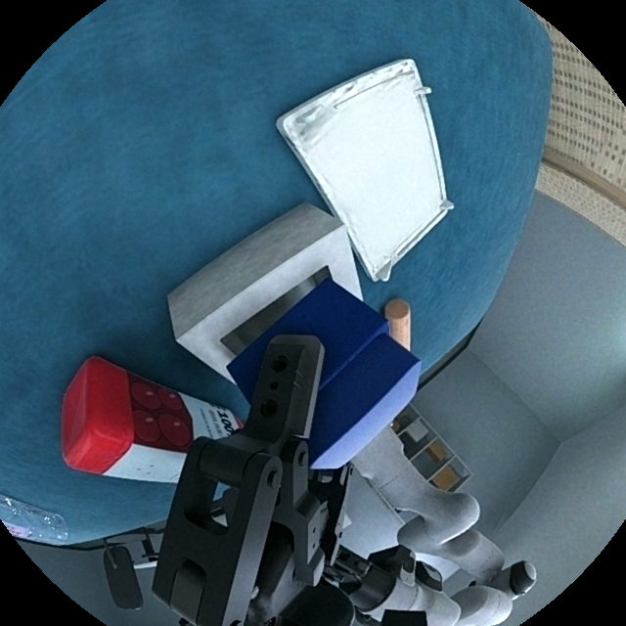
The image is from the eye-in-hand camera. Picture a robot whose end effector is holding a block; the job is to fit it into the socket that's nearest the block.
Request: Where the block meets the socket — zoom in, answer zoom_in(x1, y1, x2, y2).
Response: zoom_in(140, 160, 420, 440)
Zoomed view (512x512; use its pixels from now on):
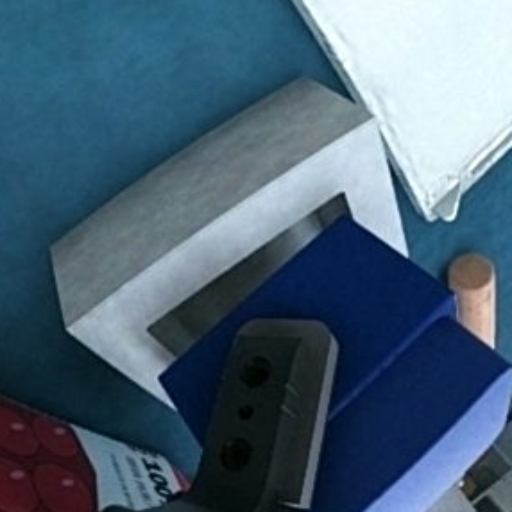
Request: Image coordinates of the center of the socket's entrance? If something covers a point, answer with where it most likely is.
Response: (285, 320)
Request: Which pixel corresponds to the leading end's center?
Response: (293, 347)
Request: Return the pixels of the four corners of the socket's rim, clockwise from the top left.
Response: (144, 329), (344, 189), (384, 312), (243, 413)
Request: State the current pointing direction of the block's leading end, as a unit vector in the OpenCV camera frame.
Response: [-0.61, -0.53, 0.59]
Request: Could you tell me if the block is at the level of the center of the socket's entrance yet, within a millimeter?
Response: no
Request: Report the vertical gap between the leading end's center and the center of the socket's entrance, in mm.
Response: 10 mm
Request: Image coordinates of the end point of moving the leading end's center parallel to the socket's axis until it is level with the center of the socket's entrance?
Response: (278, 325)
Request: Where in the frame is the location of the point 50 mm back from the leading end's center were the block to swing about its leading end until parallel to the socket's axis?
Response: (392, 480)
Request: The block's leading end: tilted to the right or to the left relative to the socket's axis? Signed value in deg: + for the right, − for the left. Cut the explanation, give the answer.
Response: -6.6
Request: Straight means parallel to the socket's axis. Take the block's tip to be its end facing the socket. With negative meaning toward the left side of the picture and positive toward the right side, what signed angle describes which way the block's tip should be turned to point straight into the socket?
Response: +6.6°
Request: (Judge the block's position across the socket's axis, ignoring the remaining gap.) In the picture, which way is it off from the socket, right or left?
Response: left
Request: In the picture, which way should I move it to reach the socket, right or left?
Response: right
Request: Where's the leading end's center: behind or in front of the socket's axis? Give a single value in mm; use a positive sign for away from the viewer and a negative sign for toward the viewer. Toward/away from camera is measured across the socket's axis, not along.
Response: 0
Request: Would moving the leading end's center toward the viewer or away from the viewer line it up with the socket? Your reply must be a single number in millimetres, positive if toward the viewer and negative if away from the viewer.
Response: 0
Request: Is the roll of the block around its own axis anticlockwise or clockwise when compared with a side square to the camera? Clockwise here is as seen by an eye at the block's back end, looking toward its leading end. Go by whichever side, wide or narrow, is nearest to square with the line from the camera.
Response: clockwise
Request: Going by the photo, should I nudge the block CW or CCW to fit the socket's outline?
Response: Nudge it 1.8° CW.
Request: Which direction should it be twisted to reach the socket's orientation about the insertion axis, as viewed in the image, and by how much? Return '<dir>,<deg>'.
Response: clockwise,1.8
